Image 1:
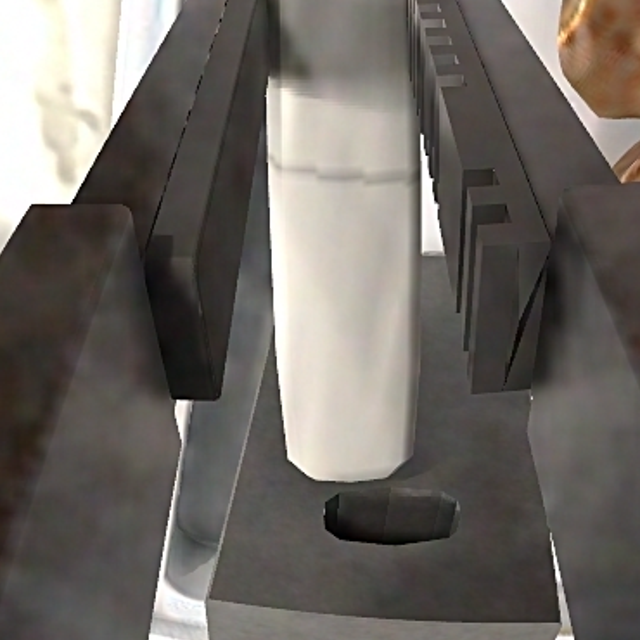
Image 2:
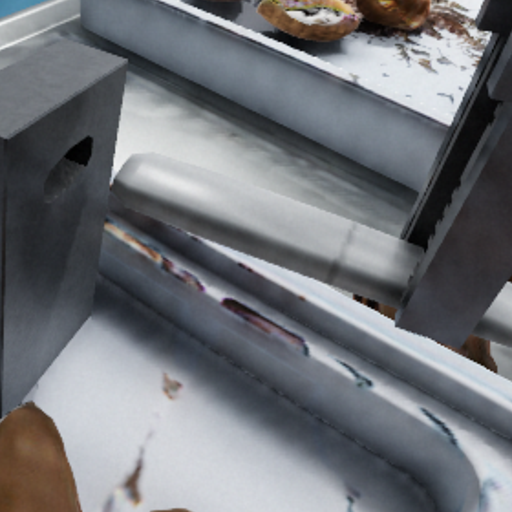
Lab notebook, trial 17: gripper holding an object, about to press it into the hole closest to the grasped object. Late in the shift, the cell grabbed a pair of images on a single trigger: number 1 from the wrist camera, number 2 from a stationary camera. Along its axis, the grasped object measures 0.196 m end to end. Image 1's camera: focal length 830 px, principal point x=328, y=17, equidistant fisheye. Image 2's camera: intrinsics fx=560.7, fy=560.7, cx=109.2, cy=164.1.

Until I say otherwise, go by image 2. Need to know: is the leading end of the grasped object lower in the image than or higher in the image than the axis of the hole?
Higher
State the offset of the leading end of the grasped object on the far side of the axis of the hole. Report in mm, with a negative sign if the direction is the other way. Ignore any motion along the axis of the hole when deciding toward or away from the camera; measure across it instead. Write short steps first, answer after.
Image 2: leading end at x=119, y=170, hole at x=69, y=168
Image 1: leading end at x=350, y=472, hole at x=393, y=515
Let g be the gap along the axis, d the offset away from image 2's camera, and s the offset downward in image 2
s ≈ -4.6 mm
In image 2 it looks 12.2 mm out along the axis: 0.91 g + 0.41 d + 0.01 s = 12.2
In image 1 it looks -7.8 mm across the axis (right is positive): -0.85 d + 0.53 s = -7.8
Solving: g = 10.6 mm, d = 6.3 mm
Final answer: 6.3
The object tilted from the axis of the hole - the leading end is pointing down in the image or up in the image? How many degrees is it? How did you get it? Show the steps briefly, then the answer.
Leading end at x=119, y=170
50 mm back along its center line: x=308, y=241
If it were straight, that would be at x=306, y=248
The difference has a component of 7.7 px up in the image
At about 4.25 px/mm, that's 7.7 / 4.25 = 1.8 mm
Its tail end leans asin(1.8 / 50) = 2° that way, so its leading end points down in the image
Final answer: 2° down
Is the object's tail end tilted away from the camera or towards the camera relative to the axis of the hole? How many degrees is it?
3° away
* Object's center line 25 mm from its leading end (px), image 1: x=349, y=359
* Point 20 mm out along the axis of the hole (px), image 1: x=405, y=438
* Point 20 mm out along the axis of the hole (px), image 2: x=137, y=197
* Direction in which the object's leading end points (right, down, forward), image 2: [-0.90, -0.33, 0.29]
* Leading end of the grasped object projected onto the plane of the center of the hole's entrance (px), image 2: x=85, y=156
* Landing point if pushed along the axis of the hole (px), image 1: x=346, y=511
